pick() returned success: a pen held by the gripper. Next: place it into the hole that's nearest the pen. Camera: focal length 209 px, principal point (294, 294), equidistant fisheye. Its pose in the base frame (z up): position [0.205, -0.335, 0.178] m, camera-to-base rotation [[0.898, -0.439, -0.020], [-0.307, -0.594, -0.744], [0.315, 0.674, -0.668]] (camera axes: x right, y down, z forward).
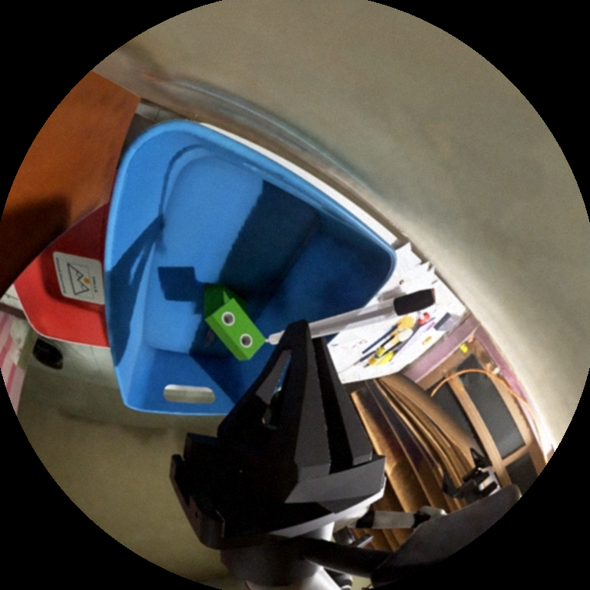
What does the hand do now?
Move the pen 3.9 mm up in the image and 1.0 mm closer to the camera. Then slide it straight in.

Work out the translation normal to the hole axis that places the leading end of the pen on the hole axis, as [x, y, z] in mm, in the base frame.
[0.0, 2.7, -2.9]

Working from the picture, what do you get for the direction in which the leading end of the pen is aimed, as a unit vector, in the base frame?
[-0.71, -0.51, -0.48]

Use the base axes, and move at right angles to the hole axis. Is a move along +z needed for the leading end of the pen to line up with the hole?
No

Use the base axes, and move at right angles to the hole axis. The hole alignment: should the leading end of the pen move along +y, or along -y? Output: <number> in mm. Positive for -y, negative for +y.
-2.7

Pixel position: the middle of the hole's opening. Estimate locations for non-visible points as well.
(246, 340)

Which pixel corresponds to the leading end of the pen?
(266, 340)

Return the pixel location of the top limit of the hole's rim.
(244, 335)

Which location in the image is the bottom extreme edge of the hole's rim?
(247, 346)

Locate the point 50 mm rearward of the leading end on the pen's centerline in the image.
(314, 329)

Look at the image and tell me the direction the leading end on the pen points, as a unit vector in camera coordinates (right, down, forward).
[-0.63, 0.29, 0.72]

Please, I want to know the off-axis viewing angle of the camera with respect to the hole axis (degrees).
29 degrees

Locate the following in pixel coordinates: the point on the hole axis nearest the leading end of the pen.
(263, 336)

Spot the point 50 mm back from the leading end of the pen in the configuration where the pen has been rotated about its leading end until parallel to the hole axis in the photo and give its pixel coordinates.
(315, 328)

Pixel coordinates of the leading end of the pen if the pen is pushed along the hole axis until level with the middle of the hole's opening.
(248, 344)

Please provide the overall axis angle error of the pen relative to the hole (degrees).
1 degree
